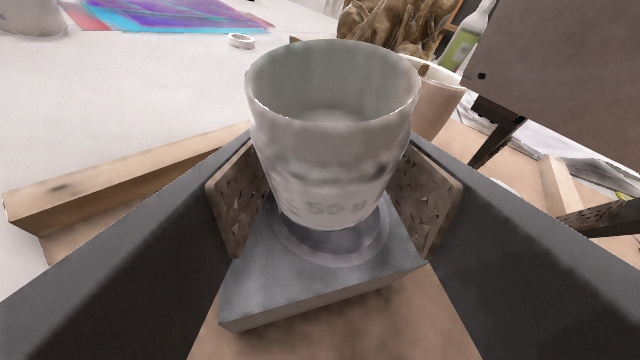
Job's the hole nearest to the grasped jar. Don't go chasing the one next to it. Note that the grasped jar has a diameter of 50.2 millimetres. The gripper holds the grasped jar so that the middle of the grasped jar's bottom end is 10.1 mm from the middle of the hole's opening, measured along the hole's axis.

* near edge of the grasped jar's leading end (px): [308, 230]
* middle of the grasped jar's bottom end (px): [326, 181]
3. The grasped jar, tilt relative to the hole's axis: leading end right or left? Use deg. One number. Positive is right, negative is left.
+10
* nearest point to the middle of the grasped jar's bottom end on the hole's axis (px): [336, 189]
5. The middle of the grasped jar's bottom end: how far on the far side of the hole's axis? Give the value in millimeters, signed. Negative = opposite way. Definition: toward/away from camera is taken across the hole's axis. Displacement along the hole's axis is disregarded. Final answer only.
+2
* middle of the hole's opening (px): [330, 202]
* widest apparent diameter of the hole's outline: 106 px
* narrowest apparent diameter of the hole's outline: 84 px
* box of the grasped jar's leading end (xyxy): [274, 145, 380, 233]
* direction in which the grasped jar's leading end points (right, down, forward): [0.01, 0.58, 0.81]
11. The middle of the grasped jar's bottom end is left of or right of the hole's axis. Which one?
left
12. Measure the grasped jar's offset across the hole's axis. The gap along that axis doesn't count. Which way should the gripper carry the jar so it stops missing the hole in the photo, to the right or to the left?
It should carry it to the right.
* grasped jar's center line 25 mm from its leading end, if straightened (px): [342, 139]
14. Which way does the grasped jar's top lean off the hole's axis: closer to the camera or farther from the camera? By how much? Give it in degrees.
11° closer
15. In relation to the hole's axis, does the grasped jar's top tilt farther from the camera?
no
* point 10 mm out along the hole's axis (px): [336, 190]
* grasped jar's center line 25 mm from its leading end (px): [328, 143]
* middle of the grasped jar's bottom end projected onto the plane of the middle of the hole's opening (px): [322, 194]
